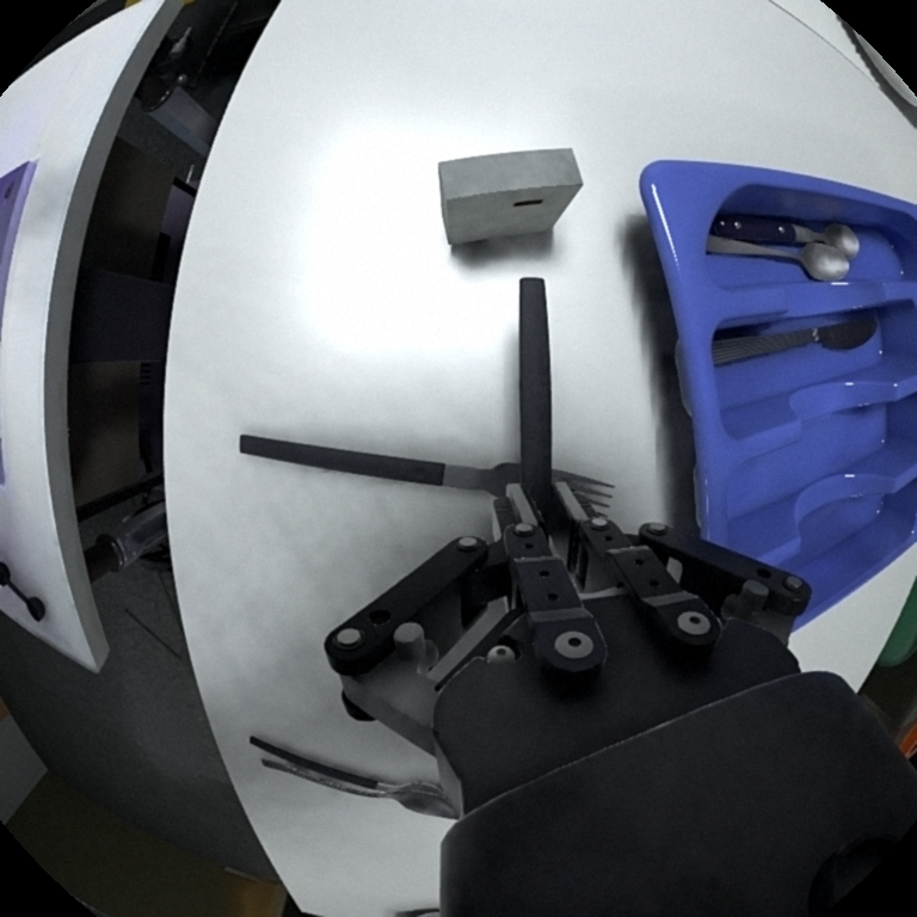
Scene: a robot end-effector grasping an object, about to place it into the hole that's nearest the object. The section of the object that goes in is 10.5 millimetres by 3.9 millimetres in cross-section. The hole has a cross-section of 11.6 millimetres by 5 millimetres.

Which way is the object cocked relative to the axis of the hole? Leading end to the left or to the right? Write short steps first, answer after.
Leading end at (531, 277)
50 mm back along its center line: (535, 405)
If it were straight, that would be at (557, 404)
The difference has a component of 21.7 px to the left
At about 2.56 px/mm, that's 21.7 / 2.56 = 8.5 mm
Its rear end leans asin(8.5 / 50) = 10° that way, so its leading end points to the right
Final answer: right
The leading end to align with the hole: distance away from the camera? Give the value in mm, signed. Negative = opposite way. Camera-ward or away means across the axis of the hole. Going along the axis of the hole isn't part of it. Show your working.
Leading end at (531, 277), hole at (528, 202)
Gap along the axis ≈ 32.8 mm
Pushed straight in, it lands at (512, 201)
Its miss has a component of 4.6 px nearer to the camera
Scale that way ≈ 0.89 px/mm
Offset = 4.6 / 0.89 = 5.2 mm
Final answer: 5.2
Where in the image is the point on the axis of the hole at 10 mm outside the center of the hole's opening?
(534, 224)
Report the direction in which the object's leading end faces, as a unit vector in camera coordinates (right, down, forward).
[-0.04, -0.96, -0.27]
